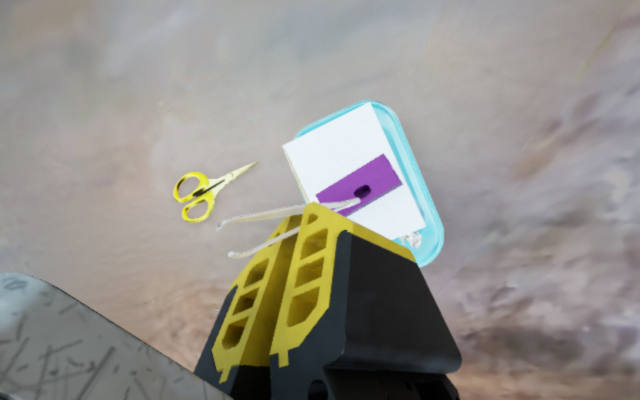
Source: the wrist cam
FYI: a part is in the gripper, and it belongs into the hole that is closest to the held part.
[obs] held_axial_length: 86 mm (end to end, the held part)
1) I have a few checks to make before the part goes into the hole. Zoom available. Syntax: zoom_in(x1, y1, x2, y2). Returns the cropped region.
zoom_in(300, 140, 400, 240)
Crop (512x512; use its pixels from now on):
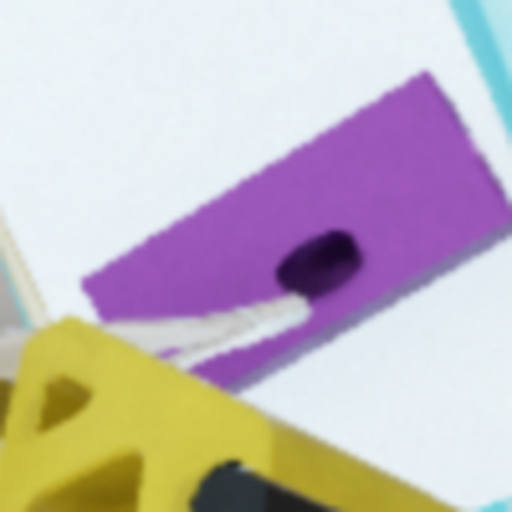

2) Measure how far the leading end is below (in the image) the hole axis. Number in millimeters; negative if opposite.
4.6

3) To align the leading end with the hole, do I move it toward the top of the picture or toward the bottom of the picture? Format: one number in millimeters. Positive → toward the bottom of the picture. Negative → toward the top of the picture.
-4.6

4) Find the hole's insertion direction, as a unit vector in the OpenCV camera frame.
[0.26, -0.01, 0.97]

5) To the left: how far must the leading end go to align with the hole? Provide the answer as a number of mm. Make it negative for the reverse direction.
1.5

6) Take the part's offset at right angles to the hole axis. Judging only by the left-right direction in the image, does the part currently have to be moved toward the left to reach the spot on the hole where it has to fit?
Yes

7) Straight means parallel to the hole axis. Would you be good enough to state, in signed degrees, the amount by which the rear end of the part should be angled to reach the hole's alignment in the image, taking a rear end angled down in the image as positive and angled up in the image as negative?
-7°

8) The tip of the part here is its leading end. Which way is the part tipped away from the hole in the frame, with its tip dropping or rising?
rising

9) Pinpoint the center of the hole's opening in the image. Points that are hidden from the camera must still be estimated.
[319, 266]

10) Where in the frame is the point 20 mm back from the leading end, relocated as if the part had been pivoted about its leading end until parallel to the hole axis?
[258, 315]

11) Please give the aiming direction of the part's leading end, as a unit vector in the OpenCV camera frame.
[0.54, -0.14, 0.83]

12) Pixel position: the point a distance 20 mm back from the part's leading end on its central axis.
[189, 343]

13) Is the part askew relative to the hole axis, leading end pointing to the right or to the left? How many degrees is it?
18° right

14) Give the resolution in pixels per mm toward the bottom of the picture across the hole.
9.1

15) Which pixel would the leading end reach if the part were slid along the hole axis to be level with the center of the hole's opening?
[332, 307]

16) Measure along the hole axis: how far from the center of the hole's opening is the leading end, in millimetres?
Hard to tell from nearly end-on: roughly 11 to 33 mm. A side view would help.

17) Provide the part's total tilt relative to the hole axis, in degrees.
20
